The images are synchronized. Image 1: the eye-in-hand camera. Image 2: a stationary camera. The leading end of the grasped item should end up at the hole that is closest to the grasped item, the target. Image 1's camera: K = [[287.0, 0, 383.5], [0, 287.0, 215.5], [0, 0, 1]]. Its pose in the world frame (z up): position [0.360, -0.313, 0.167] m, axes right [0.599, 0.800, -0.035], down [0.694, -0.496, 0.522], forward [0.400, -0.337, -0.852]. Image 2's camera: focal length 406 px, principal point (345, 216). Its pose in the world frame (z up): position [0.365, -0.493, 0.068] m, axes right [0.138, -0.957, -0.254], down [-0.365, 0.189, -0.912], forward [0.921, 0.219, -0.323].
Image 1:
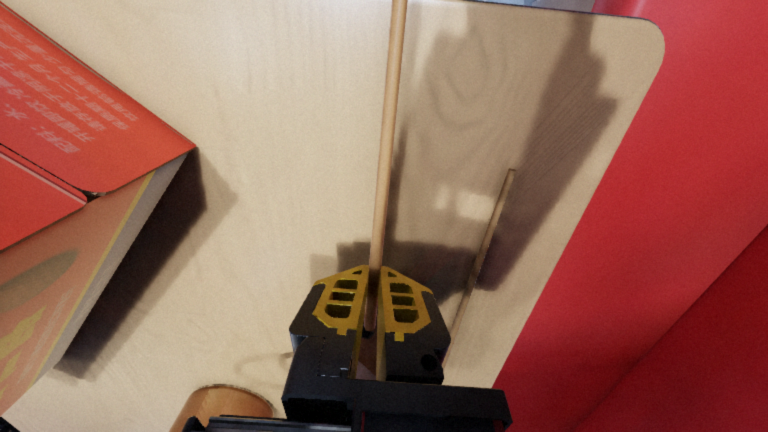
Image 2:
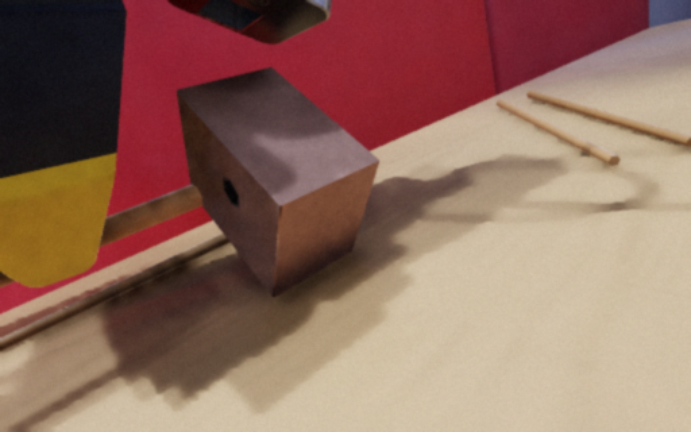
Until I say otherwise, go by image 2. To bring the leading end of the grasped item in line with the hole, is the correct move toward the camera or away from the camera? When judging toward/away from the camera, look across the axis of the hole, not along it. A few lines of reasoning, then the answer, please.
Image 2: leading end at (197, 194), hole at (231, 192)
Image 1: leading end at (369, 326), hole at (365, 331)
Let g be the gap along the axis, d the offset away from image 2's camera, and s the offset downward in image 2
s ≈ -3.4 mm
In image 2 it looks 10.0 mm out along the axis: 0.94 g + 0.33 d = 10.0
In image 1 it looks 2.0 mm across the axis (right is positive): 0.98 d - 0.19 s = 2.0
Solving: g = 10.2 mm, d = 1.4 mm
Final answer: Toward

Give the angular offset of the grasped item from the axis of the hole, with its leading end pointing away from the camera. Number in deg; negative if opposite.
1

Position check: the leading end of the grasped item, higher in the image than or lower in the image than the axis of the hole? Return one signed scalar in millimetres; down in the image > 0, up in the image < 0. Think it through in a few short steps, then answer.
Leading end at (197, 194), hole at (231, 192)
Gap along the axis ≈ 10.1 mm
Pushed straight in, it lands at (225, 183)
Its miss has a component of 10.3 px up in the image
Scale that way ≈ 3.03 px/mm
Offset = 10.3 / 3.03 = 3.4 mm
Final answer: -3.4
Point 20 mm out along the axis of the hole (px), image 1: (367, 312)
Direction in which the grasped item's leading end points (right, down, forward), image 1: [-0.09, 0.85, 0.52]
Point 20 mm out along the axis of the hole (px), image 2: (172, 216)
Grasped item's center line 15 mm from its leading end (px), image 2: (150, 213)
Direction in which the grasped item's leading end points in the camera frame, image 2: [0.74, -0.40, 0.54]
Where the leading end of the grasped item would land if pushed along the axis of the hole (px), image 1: (368, 336)
